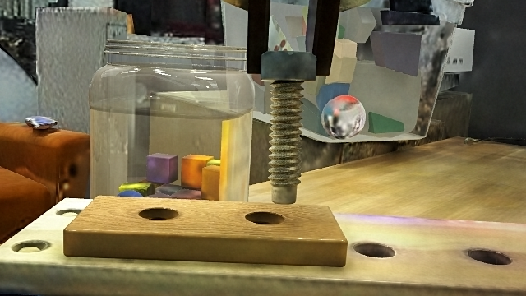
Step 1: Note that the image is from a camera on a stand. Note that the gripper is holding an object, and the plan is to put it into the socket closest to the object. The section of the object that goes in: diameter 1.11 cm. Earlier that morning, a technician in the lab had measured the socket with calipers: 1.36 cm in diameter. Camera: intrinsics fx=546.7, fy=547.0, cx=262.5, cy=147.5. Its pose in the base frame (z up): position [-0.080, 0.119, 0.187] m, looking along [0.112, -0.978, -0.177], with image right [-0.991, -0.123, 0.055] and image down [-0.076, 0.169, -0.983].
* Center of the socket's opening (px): [265, 217]
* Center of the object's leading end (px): [283, 202]
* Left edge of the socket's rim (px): [245, 216]
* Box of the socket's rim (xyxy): [245, 212, 284, 224]
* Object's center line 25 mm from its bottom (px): [286, 130]
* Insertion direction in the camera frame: [-0.06, 0.98, 0.18]
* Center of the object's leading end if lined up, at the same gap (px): [266, 202]
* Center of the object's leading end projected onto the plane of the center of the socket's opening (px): [282, 218]
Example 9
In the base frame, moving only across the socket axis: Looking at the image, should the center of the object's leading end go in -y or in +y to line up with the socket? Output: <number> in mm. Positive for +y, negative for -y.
1.2
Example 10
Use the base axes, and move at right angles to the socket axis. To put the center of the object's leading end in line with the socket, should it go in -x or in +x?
+x
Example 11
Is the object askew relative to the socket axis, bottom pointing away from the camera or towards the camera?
Towards
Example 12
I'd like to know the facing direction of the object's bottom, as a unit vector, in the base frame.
[-0.04, 0.08, -1.00]
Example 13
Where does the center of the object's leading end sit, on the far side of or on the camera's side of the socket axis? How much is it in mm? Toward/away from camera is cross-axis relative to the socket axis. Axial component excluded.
0.7 mm to the far side
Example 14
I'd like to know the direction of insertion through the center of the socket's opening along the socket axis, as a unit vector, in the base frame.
[0.00, 0.00, -1.00]
